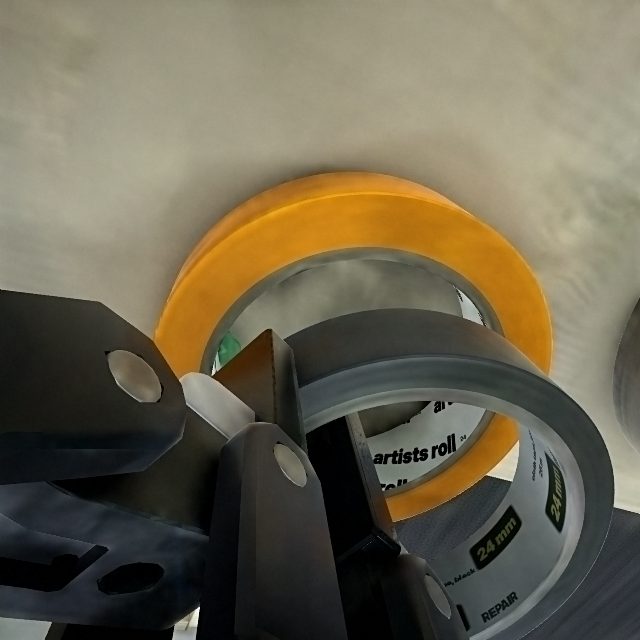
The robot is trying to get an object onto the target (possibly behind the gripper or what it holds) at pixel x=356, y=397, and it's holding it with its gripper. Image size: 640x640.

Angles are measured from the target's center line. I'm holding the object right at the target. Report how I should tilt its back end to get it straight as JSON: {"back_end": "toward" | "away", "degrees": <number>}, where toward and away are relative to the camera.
{"back_end": "away", "degrees": 5.1}
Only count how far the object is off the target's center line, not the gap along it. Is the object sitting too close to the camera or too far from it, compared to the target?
Too far
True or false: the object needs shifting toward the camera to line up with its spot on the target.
True
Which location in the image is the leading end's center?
[380, 472]
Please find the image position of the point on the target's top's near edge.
[303, 200]
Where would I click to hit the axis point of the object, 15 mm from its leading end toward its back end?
[393, 516]
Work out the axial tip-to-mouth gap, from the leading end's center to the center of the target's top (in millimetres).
9
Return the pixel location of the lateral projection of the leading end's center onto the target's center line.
[362, 420]
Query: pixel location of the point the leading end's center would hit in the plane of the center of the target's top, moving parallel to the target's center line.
[373, 447]
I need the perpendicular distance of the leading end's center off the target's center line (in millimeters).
19
